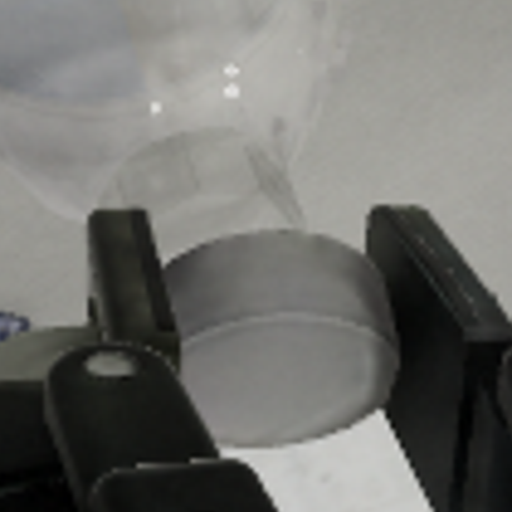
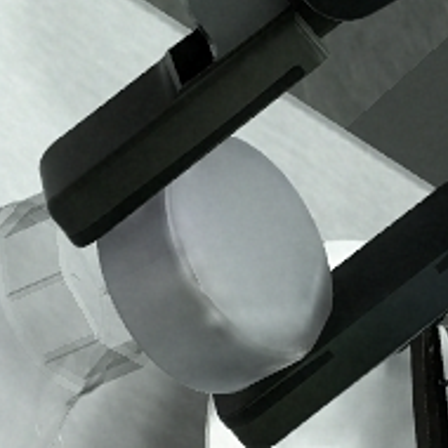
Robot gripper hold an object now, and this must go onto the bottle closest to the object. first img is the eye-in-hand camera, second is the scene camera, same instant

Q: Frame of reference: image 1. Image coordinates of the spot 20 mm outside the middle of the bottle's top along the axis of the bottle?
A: [252, 381]
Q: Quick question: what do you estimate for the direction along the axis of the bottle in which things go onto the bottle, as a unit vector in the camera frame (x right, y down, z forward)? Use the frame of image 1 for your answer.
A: [-0.14, -0.67, 0.73]
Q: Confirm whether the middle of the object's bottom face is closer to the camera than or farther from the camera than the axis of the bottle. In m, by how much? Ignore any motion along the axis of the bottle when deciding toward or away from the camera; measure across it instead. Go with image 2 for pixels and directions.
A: 0.000 m
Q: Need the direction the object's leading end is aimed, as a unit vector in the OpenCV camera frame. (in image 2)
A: [-0.72, 0.41, 0.56]
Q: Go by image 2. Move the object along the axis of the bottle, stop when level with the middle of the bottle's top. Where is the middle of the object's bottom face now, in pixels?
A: [127, 304]
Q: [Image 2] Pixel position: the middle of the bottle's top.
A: [111, 270]
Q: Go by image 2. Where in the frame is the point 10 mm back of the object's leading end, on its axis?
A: [240, 249]
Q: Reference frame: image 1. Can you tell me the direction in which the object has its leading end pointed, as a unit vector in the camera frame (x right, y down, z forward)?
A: [-0.02, -0.76, 0.65]
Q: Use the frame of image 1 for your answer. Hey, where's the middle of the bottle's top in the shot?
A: [210, 252]
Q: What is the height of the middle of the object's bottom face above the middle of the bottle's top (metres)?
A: 0.007 m
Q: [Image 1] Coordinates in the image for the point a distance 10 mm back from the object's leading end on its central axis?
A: [270, 373]
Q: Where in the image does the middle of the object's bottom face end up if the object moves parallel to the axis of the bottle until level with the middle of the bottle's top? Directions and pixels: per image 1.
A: [242, 255]
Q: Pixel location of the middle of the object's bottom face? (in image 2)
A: [178, 282]
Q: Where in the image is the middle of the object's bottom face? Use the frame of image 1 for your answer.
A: [258, 301]
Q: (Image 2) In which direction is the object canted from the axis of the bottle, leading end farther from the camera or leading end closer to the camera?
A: Farther
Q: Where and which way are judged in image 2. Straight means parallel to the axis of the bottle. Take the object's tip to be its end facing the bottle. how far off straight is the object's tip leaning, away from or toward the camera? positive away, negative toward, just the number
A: +8.4°
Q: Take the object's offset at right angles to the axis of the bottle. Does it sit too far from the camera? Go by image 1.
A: Yes.
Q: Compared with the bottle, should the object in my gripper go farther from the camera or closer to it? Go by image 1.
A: It should go closer to the camera.
